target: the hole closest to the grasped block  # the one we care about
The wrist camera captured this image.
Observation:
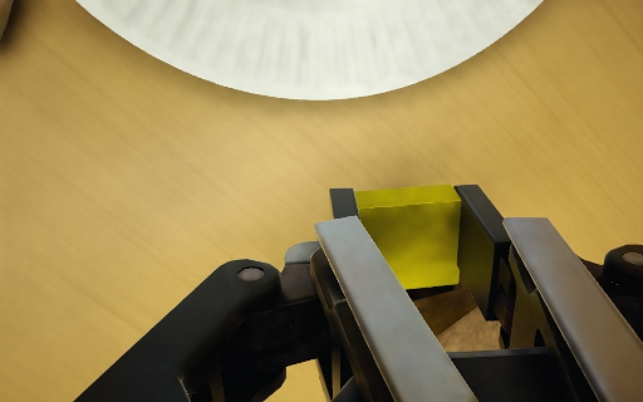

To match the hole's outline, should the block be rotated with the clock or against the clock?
with
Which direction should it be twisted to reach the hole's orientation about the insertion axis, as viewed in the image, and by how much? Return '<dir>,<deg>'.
clockwise,2.7
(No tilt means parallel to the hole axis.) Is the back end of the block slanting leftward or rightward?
It slants rightward.
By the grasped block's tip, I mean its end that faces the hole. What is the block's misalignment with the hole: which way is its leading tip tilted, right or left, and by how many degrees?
Left, 12.2 degrees
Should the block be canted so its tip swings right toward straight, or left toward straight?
Right
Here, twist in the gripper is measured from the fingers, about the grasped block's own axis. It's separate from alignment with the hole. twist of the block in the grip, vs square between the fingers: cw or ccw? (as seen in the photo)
ccw
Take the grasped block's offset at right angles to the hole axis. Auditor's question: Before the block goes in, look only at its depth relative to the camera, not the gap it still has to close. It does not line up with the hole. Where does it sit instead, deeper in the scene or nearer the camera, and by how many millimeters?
Nearer the camera, 8 mm
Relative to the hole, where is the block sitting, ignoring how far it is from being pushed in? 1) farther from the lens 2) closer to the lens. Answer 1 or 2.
2
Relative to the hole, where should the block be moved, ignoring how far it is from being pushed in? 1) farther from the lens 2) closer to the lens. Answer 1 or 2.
1
